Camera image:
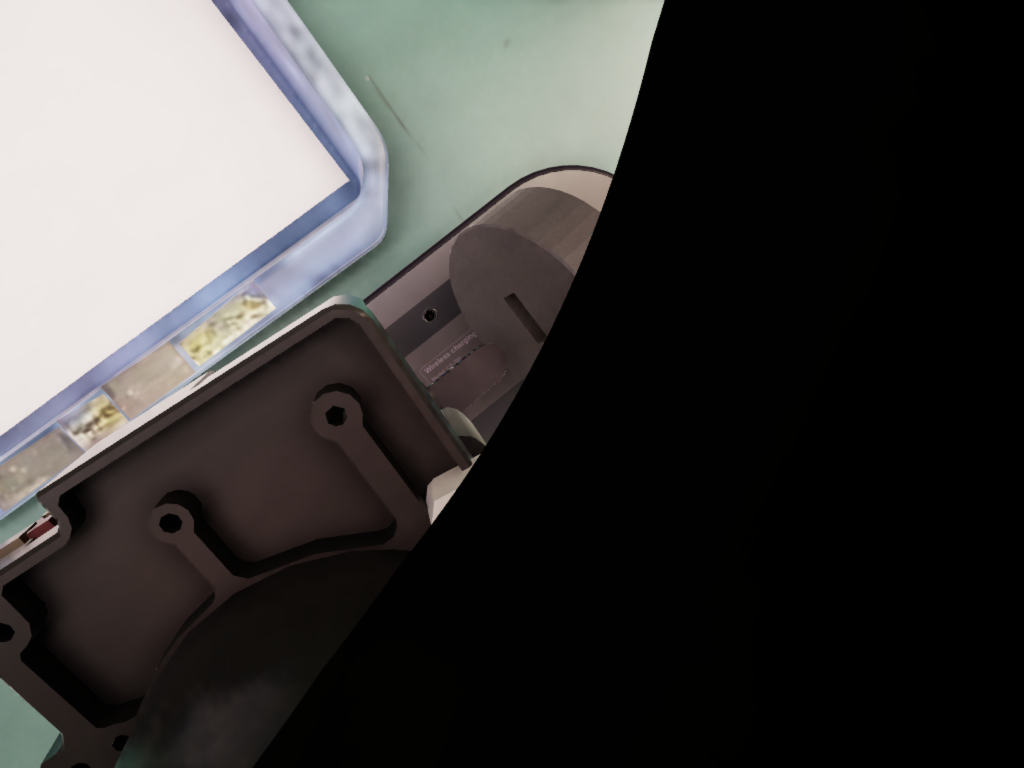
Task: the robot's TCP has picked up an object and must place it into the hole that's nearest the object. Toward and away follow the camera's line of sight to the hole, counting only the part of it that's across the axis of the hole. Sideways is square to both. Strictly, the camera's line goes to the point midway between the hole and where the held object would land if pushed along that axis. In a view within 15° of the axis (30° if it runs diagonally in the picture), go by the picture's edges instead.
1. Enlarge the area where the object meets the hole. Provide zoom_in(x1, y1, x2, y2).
zoom_in(410, 230, 600, 420)
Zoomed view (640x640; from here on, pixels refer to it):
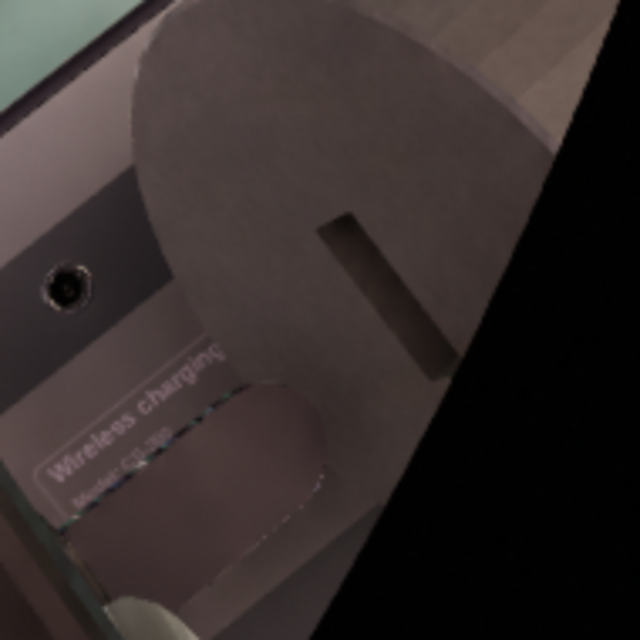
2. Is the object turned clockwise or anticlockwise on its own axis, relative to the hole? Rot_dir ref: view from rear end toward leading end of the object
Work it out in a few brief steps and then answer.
Across its leading end, its midline runs from (290, 374) to (335, 445)
Matched to the hole, that would run from (288, 375) to (338, 445)
So it's rolled about 8° clockwise
Answer: clockwise
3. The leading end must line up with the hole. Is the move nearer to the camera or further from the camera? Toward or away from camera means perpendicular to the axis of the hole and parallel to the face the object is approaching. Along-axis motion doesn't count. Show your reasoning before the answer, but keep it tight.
Leading end at (313, 410), hole at (391, 298)
Gap along the axis ≈ 7.1 mm
Pushed straight in, it lands at (361, 364)
Its miss has a component of 66.5 px further from the camera
Scale that way ≈ 5.79 px/mm
Offset = 66.5 / 5.79 = 11.5 mm
Answer: nearer
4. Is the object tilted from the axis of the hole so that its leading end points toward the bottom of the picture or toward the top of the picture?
down
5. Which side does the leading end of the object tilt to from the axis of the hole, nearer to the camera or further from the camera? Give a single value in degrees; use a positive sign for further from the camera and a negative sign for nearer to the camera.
-5
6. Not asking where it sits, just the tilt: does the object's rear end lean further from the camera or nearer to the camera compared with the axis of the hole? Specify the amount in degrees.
further, 5 degrees
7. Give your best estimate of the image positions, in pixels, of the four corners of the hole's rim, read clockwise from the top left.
(314, 229), (350, 211), (469, 368), (431, 382)
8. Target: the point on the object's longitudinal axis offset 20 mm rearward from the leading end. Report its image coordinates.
(153, 542)
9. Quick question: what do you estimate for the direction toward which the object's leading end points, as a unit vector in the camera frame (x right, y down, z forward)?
[0.70, -0.60, 0.39]
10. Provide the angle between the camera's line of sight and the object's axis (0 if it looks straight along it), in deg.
66 degrees
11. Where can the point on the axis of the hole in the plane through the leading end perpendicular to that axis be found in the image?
(341, 346)
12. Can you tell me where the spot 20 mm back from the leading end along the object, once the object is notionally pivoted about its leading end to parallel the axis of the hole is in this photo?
(168, 548)
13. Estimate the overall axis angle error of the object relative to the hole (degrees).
6 degrees
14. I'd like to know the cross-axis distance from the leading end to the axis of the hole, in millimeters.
11.7 mm
